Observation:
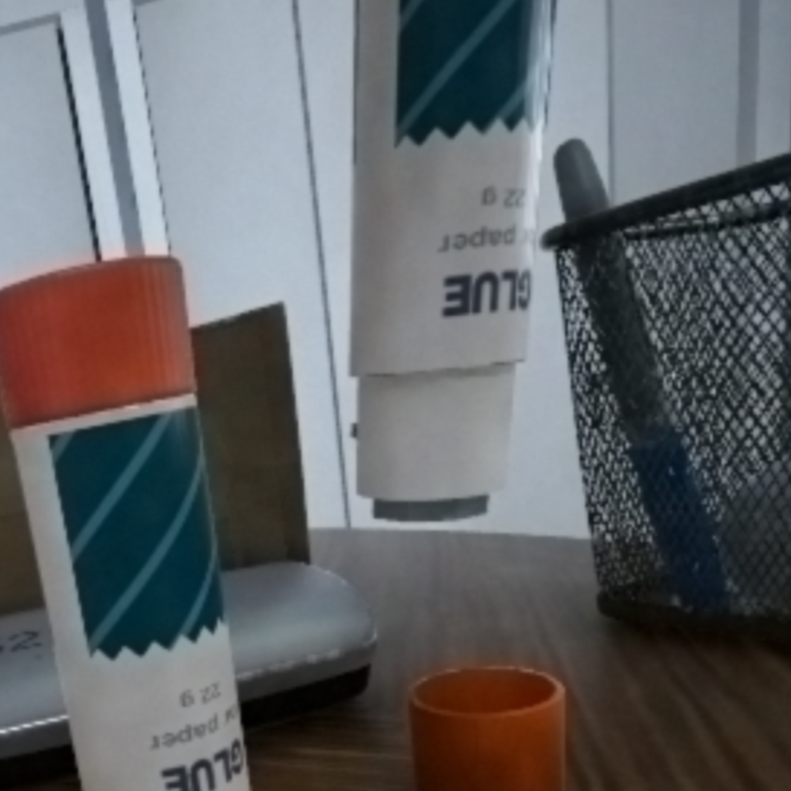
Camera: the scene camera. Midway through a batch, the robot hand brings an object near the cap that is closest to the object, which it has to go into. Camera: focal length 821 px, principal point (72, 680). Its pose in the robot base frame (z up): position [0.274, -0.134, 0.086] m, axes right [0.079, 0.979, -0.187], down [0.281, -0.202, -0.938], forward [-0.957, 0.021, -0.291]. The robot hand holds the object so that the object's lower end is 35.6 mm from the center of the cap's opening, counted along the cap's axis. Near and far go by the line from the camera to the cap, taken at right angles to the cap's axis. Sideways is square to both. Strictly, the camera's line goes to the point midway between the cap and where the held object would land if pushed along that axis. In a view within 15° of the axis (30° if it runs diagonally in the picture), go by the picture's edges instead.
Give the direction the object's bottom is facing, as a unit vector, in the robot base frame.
[-0.05, -0.08, -0.99]

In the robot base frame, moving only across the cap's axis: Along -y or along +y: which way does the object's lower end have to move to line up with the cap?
+y

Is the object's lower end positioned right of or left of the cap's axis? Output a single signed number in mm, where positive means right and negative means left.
-7.4

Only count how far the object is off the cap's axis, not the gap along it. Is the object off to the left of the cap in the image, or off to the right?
It's off to the left.

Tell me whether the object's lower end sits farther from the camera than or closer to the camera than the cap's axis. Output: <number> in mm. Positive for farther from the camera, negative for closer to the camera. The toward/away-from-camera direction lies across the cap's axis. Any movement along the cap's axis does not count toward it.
-7.3

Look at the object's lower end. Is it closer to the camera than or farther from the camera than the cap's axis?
Closer

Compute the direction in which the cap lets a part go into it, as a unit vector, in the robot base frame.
[0.00, 0.00, -1.00]

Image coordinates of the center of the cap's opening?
(482, 689)

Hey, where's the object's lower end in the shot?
(427, 512)

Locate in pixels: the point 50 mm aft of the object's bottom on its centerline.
(442, 179)

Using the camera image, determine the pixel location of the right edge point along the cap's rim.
(556, 686)

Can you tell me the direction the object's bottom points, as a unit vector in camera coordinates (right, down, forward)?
[0.10, 0.94, 0.34]

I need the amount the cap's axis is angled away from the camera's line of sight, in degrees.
69 degrees

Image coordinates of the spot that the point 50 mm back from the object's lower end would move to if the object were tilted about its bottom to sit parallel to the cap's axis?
(407, 187)

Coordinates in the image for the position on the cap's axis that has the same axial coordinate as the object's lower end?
(473, 499)

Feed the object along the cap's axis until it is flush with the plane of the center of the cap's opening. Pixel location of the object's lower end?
(439, 705)
